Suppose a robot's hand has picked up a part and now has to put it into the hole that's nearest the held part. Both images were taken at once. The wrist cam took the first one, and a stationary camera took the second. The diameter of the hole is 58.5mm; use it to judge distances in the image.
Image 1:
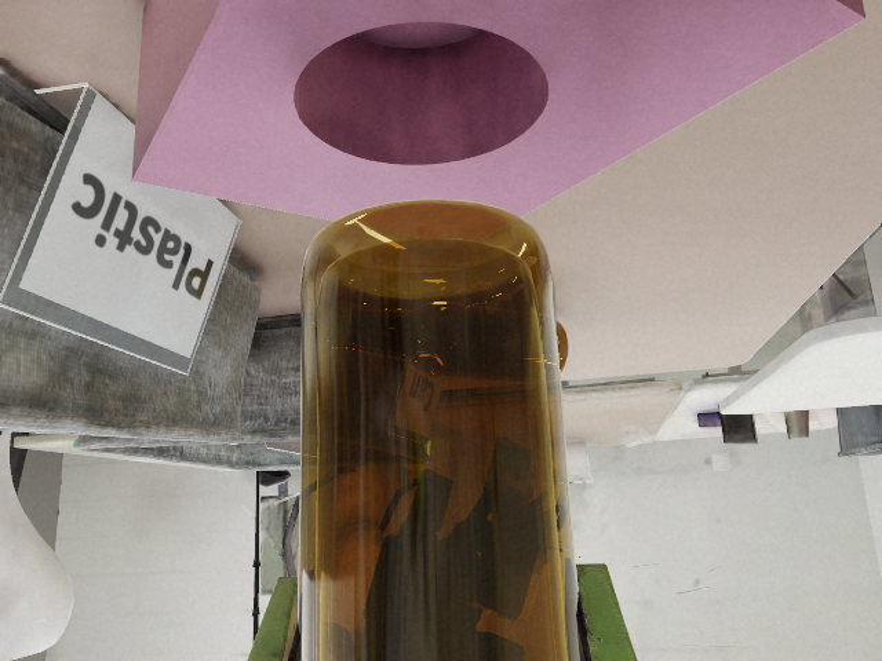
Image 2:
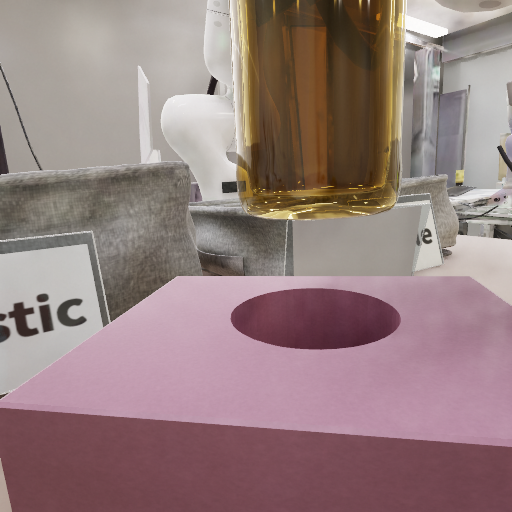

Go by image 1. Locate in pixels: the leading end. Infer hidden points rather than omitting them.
(425, 242)
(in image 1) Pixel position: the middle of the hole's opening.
(421, 105)
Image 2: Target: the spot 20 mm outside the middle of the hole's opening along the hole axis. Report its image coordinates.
(311, 257)
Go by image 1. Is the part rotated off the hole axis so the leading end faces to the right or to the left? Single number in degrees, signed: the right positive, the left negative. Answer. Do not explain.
0
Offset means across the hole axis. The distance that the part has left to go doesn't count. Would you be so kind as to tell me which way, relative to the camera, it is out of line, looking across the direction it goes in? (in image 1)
Toward the camera
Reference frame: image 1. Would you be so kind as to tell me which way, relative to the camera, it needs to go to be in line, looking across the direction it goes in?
Away from the camera
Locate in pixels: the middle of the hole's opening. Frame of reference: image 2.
(312, 312)
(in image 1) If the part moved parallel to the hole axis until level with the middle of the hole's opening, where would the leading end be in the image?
(419, 99)
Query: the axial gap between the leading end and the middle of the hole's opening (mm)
34.9 mm
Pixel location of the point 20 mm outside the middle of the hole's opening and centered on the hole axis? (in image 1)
(425, 184)
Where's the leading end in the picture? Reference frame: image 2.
(316, 213)
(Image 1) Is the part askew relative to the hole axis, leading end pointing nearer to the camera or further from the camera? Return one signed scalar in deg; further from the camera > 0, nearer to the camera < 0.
0
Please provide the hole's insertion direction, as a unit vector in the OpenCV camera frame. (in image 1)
[-0.05, -0.97, 0.25]
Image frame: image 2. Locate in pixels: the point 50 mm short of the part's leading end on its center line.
(315, 53)
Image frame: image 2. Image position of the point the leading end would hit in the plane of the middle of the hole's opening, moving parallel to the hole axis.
(318, 310)
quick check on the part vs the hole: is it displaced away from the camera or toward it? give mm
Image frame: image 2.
away from the camera, 1.7 mm
